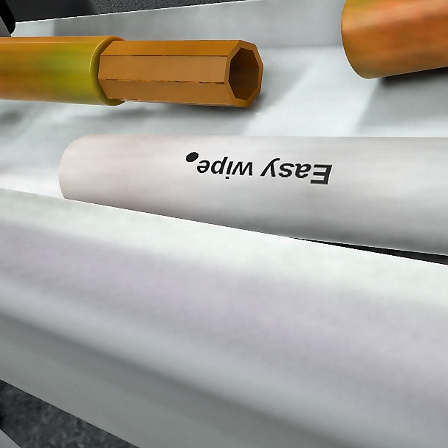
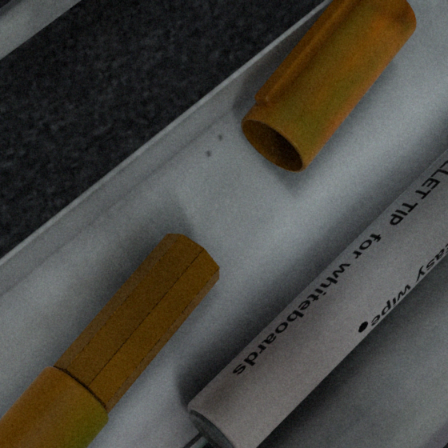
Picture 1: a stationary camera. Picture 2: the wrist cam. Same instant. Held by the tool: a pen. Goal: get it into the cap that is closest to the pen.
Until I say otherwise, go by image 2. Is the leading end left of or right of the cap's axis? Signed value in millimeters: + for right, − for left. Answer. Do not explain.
2.1
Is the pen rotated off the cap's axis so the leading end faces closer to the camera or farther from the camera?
farther
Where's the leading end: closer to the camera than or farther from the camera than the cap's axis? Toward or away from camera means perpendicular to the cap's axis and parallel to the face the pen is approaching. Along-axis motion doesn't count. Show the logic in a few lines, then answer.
Image 2: leading end at (193,256), cap at (272,145)
Image 1: leading end at (244,74), cap at (363,34)
Let g be the gap along the axis, d the offset away from image 2's camera, and s the offset to the right in image 2
s ≈ 2.1 mm
In image 2 it looks 26.4 mm out along the axis: 0.93 g + 0.36 d = 26.4
In image 1 it looks 3.4 mm across the axis (down is positive): 1.0 d + 0.05 s = 3.4
Solving: g = 27.1 mm, d = 3.3 mm
=> farther
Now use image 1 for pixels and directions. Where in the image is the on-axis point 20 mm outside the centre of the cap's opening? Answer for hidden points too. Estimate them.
(275,51)
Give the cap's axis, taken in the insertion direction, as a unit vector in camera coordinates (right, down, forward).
[0.73, 0.02, -0.68]
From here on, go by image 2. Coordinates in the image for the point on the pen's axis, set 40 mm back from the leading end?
(65,407)
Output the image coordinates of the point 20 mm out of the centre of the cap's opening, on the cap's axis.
(210,220)
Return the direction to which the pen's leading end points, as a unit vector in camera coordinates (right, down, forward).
[0.63, -0.72, 0.29]
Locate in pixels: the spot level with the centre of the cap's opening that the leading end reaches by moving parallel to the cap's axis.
(276,156)
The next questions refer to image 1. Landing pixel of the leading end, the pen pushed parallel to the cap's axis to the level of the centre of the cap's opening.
(360,54)
